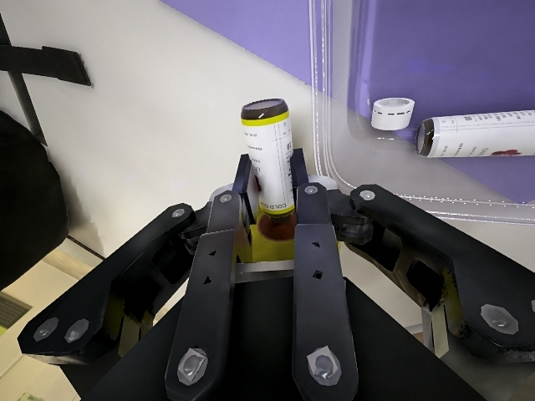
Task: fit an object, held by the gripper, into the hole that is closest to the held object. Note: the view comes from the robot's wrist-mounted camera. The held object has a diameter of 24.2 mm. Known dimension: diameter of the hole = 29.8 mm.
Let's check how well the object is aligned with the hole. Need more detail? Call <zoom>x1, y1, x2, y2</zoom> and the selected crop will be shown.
<zoom>160, 70, 390, 300</zoom>
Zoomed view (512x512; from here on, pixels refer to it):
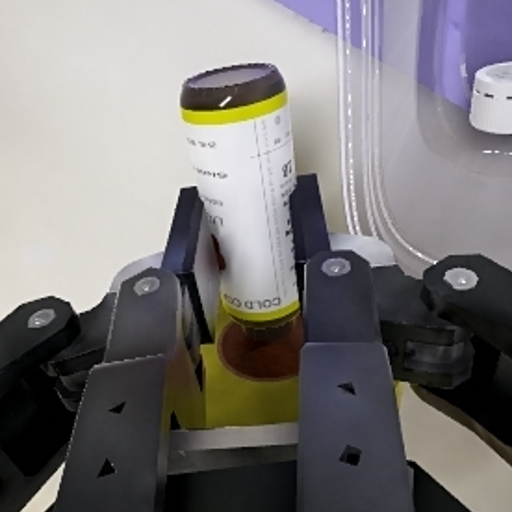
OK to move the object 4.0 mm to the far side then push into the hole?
No. That move goes the wrong way. Swing the object's back end 2° to the near side, pivoting on its leading end. Move the object 4.0 mm to the near side. Then guide it straight in.
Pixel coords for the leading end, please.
(268, 323)
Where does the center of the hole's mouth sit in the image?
(270, 340)
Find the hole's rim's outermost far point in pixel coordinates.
(266, 308)
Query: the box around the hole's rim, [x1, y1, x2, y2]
[221, 308, 321, 378]
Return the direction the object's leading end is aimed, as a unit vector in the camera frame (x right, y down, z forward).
[0.16, 0.81, 0.57]
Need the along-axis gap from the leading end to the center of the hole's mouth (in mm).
3.2 mm
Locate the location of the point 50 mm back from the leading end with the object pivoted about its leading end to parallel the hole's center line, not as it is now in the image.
(247, 165)
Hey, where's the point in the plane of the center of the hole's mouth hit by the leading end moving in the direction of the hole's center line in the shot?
(269, 331)
